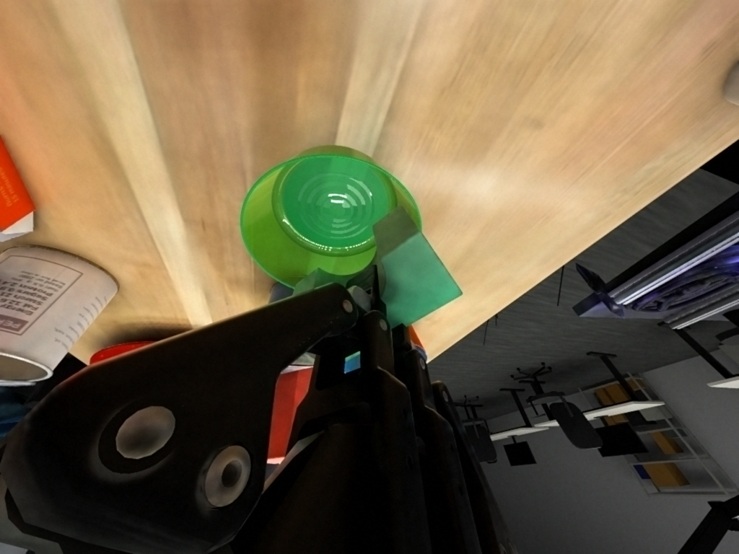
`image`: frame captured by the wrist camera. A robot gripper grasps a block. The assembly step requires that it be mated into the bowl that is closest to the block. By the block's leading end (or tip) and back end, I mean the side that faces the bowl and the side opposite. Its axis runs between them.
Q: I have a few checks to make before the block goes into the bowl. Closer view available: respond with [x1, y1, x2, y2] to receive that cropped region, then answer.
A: [180, 0, 610, 430]
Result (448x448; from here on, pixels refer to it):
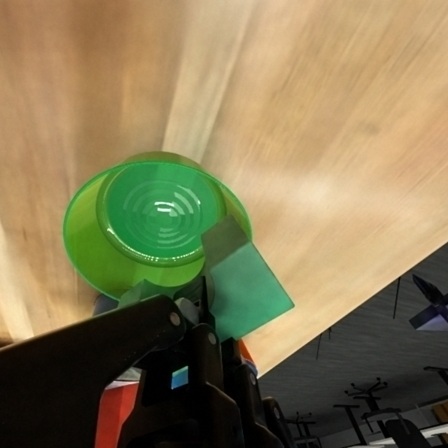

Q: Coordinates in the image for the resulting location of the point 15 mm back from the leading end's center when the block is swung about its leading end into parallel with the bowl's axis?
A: (195, 302)

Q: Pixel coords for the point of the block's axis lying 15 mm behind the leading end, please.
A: (195, 296)

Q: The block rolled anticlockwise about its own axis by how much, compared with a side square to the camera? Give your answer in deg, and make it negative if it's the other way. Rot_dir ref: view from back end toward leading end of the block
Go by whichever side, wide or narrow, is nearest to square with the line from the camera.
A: 33.2

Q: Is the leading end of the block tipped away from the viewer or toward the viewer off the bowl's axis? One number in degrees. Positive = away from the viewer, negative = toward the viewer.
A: 16.5

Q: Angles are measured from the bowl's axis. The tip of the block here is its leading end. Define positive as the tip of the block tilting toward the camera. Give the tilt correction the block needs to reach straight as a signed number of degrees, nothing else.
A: 16.5

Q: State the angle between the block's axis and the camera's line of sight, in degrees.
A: 31.0 deg

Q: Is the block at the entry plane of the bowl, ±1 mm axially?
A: No

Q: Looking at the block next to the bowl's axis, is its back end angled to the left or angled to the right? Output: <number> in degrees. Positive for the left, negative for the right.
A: 1.1

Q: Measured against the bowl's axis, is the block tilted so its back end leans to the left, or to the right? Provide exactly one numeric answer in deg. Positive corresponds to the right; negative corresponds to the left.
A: -1.1

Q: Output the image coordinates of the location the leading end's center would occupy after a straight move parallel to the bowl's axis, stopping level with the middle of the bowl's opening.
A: (190, 244)

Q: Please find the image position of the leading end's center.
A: (193, 281)

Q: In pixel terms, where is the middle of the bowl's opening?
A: (162, 256)

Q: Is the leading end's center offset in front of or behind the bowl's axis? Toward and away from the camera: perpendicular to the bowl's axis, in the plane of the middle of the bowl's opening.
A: In front

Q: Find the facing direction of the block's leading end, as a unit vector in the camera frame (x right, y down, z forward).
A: [-0.07, -0.54, 0.84]

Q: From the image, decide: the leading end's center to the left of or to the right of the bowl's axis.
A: Right

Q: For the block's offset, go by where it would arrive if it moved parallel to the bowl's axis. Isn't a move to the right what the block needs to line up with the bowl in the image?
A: No
